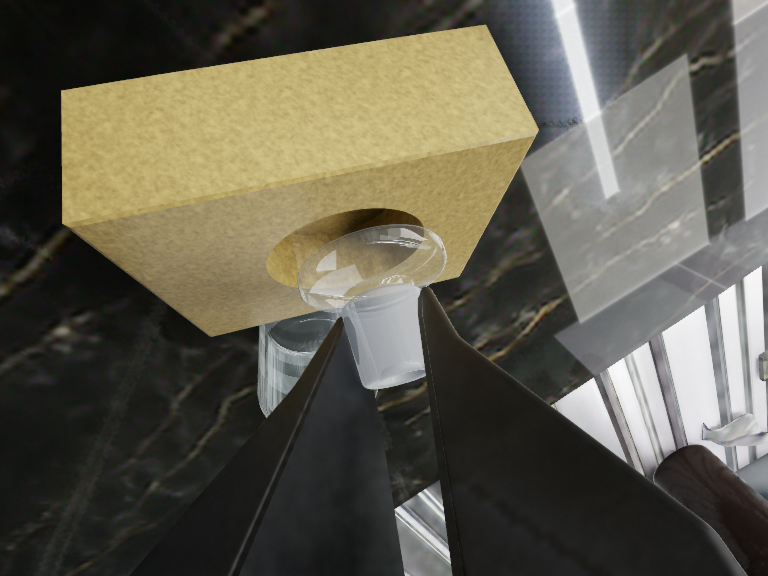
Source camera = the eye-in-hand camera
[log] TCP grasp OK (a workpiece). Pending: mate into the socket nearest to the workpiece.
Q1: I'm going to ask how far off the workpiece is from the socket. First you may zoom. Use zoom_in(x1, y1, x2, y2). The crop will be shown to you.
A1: zoom_in(90, 140, 480, 530)
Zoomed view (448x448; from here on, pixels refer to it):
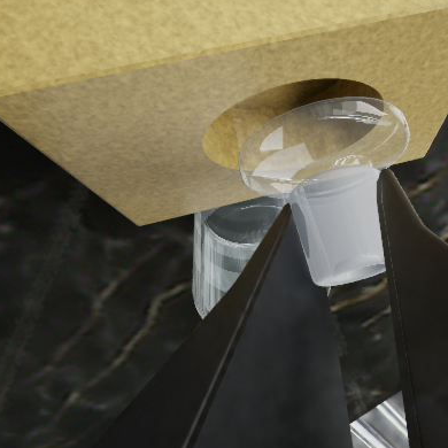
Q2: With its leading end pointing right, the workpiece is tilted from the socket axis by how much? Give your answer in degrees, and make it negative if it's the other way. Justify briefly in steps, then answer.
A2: Leading end at (321, 140)
30 mm back along its center line: (358, 270)
If it were straight, that would be at (359, 271)
The difference has a component of 0.7 px left
At about 4.95 px/mm, that's 0.7 / 4.95 = 0.1 mm
Its tail end leans asin(0.1 / 30) = 0° that way
Answer: 0
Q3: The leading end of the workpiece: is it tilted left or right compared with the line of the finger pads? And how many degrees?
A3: left, 1 deg
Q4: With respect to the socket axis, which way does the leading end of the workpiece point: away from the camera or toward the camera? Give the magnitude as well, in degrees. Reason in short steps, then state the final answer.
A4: If it were straight, the workpiece would be seen about 66° from end-on
It's seen about 65° from end-on
Its tail end leans 66 - 65 = 1° toward the camera, so its leading end points away from the camera
Answer: away, 1 deg
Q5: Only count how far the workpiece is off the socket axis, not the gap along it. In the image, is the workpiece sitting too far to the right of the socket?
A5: Yes
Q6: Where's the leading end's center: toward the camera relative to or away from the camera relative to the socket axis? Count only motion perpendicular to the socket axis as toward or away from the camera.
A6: away
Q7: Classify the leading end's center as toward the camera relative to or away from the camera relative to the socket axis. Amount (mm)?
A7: away, 3.8 mm
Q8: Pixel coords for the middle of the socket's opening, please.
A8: (296, 131)
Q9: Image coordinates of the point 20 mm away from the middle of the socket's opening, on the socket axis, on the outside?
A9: (319, 217)
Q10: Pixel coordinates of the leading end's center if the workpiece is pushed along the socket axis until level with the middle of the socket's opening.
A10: (319, 132)
